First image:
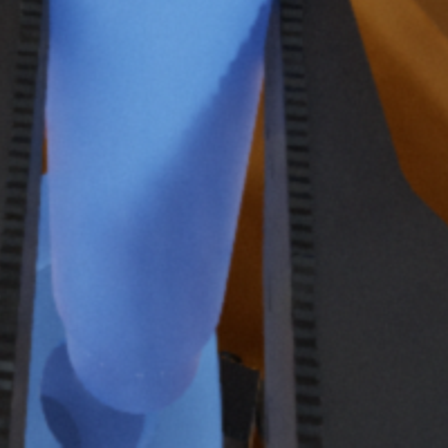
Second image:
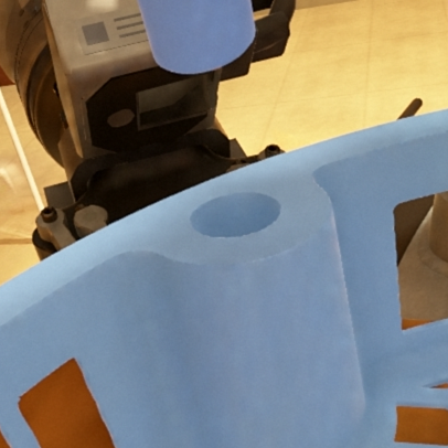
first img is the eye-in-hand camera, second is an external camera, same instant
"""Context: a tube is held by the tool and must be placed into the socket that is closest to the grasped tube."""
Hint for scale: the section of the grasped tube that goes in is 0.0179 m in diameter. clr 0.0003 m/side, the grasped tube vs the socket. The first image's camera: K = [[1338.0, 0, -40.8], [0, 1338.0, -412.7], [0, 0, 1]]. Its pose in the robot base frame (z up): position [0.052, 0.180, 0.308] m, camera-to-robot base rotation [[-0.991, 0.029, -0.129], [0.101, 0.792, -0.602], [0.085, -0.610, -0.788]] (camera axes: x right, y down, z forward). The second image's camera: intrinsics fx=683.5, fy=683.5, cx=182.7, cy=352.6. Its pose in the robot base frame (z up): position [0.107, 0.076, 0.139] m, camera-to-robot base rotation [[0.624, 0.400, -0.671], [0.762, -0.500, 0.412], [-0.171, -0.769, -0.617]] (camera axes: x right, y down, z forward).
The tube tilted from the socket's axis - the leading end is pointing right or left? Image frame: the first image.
right
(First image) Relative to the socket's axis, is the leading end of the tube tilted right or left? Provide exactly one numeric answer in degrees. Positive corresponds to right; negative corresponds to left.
8
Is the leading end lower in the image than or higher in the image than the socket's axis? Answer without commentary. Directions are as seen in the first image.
higher
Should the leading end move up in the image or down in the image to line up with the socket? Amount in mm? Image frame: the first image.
down, 2.2 mm
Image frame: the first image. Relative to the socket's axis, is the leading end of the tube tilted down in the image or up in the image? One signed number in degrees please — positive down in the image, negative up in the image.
10
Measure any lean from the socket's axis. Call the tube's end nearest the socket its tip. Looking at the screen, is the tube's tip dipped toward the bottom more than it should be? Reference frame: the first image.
Yes
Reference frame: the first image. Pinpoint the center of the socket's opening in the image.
(100, 394)
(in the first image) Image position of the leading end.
(133, 341)
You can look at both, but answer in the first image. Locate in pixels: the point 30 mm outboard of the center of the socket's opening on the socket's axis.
(137, 364)
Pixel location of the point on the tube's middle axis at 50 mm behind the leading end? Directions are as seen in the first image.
(144, 174)
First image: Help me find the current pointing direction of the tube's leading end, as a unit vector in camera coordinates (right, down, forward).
[0.06, 0.74, 0.67]
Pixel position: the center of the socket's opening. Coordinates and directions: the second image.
(235, 213)
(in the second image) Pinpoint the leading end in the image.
(204, 47)
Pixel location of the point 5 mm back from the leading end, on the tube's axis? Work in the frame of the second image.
(198, 19)
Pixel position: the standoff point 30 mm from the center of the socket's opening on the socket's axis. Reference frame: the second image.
(214, 64)
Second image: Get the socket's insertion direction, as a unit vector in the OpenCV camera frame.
[0.17, 0.77, 0.62]
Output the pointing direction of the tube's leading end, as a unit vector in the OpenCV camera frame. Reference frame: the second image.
[0.24, 0.60, 0.76]
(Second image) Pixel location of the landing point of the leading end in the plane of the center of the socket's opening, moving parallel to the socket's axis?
(229, 219)
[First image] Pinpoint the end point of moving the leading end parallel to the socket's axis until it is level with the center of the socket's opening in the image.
(92, 377)
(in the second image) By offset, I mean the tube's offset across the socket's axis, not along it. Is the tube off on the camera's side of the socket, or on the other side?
the camera's side
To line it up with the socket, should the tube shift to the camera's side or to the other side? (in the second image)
the other side
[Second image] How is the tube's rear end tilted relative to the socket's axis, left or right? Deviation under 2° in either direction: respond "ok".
left
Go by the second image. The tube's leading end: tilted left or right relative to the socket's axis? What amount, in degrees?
right, 4°
